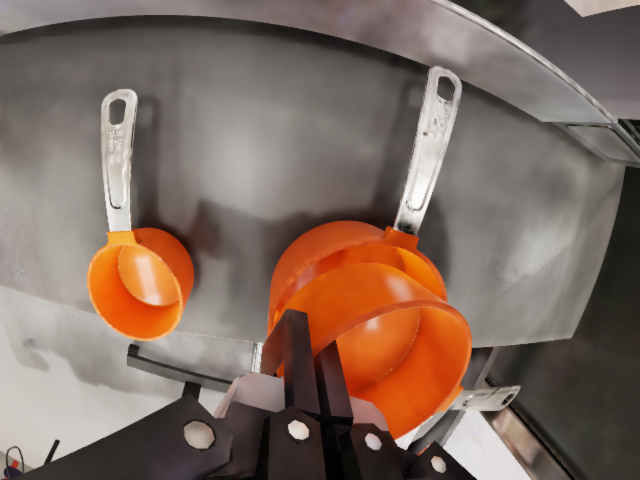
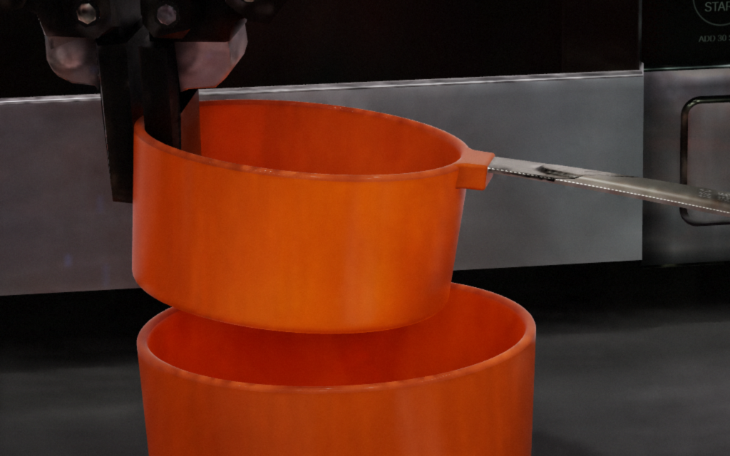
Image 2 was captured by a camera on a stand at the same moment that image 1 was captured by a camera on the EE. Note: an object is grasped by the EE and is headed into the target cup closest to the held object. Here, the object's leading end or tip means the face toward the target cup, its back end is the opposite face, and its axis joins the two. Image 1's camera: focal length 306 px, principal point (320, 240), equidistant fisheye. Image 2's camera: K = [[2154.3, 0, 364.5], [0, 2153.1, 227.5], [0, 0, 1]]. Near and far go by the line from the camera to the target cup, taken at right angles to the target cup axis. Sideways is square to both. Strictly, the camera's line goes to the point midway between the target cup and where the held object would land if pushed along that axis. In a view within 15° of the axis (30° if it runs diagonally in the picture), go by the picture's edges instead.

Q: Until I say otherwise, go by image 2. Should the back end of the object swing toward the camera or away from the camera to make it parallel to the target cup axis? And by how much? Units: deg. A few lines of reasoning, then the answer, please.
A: If it were straight, the object would be seen about 75° from end-on
It's seen about 74° from end-on
Its back end leans 75 - 74 = 1° toward the camera, so its leading end points away from the camera
Final answer: away, 1 deg
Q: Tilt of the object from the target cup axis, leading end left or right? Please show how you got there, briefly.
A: Leading end at (290, 286)
30 mm back along its center line: (302, 154)
If it were straight, that would be at (285, 153)
The difference has a component of 17.0 px right
At about 4.58 px/mm, that's 17.0 / 4.58 = 3.7 mm
Its back end leans asin(3.7 / 30) = 7° that way, so its leading end points left
Final answer: left
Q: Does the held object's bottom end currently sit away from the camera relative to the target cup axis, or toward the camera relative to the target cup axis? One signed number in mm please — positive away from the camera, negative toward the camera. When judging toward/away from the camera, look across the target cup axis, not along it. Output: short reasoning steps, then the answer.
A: Image 2: leading end at (290, 286), target cup at (336, 327)
Image 1: leading end at (351, 337), target cup at (364, 331)
Let g be the gap along the axis, d the offset away from image 2's camera, and s the offset to the right in image 2
s ≈ -9.8 mm
In image 2 it looks 9.4 mm out along the axis: 0.96 g + 0.28 d = 9.4
In image 1 it looks -0.3 mm out along the axis: 0.61 g - 0.58 d + 0.54 s = -0.3
Solving: g = 9.4 mm, d = 1.3 mm
Final answer: 1.3
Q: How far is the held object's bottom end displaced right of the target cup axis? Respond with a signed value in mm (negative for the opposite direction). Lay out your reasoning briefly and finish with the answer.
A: Leading end at (290, 286), target cup at (336, 327)
Gap along the axis ≈ 9.5 mm
Pushed straight in, it lands at (292, 327)
Its miss has a component of 44.2 px left
Scale that way ≈ 4.5 px/mm
Offset = 44.2 / 4.5 = 9.8 mm
Final answer: -9.8
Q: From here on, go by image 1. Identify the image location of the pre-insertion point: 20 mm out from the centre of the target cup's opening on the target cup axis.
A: (378, 357)
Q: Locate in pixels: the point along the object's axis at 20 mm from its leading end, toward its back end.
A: (370, 367)
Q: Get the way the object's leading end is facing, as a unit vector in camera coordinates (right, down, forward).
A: [-0.27, -0.32, 0.91]
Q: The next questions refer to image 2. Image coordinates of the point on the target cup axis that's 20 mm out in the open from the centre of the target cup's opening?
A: (333, 239)
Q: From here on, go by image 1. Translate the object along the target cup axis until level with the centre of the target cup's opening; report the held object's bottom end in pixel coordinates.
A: (346, 326)
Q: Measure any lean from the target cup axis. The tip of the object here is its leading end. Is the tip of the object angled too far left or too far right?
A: Too far left
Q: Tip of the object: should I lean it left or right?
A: Right.
